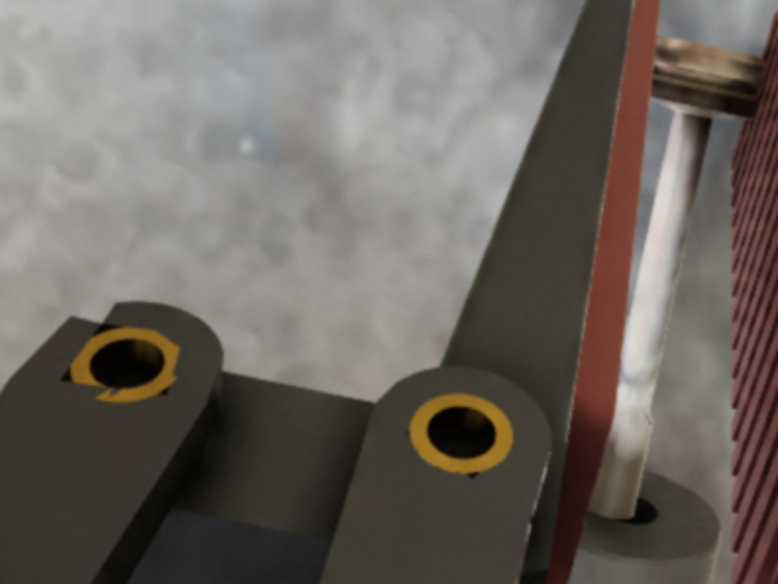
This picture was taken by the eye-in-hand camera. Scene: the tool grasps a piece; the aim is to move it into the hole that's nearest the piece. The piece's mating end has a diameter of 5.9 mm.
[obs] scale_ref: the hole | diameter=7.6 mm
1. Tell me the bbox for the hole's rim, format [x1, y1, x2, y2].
[595, 492, 658, 524]

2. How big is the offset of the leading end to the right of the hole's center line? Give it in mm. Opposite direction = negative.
-2.1

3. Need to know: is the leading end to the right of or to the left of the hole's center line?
Left

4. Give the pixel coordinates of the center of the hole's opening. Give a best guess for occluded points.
(627, 508)

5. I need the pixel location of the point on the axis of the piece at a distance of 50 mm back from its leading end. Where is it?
(698, 91)

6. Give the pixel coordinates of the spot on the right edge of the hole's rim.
(658, 515)

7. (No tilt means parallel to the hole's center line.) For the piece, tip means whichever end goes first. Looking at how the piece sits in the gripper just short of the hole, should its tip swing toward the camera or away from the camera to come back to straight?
Its tip should swing 7° away from the camera.

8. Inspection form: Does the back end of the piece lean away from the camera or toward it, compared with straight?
The back end leans 7° away from the camera.

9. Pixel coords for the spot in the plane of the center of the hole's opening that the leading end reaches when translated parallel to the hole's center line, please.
(606, 521)

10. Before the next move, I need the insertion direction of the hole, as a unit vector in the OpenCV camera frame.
[-0.19, 0.97, 0.13]

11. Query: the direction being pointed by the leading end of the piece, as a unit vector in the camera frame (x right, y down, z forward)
[-0.21, 0.98, 0.00]

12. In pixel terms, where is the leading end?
(608, 509)

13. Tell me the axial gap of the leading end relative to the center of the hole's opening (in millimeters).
1.6 mm

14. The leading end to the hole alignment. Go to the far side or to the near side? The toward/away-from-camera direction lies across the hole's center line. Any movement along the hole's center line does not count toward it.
Far side

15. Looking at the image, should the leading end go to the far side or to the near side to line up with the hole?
Far side

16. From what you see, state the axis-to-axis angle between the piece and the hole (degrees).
7 degrees
